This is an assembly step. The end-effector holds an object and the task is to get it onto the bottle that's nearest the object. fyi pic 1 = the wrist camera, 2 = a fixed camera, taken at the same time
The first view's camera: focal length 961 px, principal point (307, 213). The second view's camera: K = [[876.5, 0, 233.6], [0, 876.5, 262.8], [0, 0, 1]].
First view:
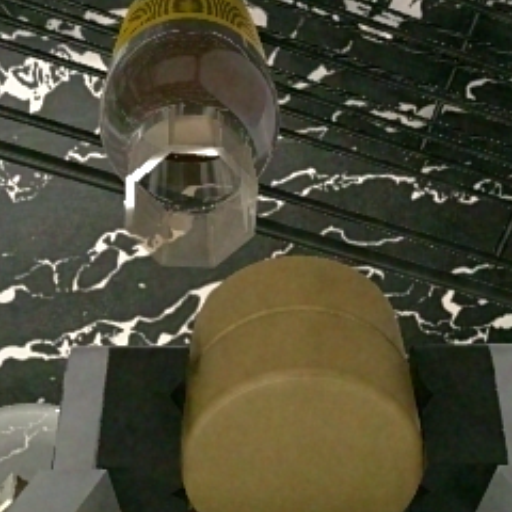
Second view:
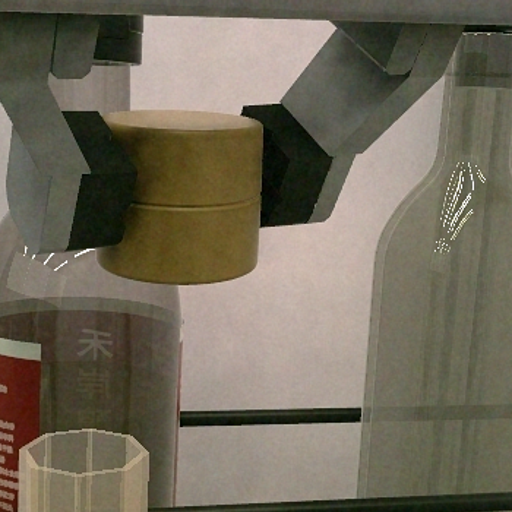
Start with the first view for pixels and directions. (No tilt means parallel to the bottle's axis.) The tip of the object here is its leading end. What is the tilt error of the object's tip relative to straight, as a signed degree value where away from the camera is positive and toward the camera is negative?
-5°
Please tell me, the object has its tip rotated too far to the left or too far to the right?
Too far to the right.
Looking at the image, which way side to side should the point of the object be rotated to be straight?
Left
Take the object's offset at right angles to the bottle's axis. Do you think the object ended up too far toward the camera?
No
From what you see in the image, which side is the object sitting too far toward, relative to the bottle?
The right
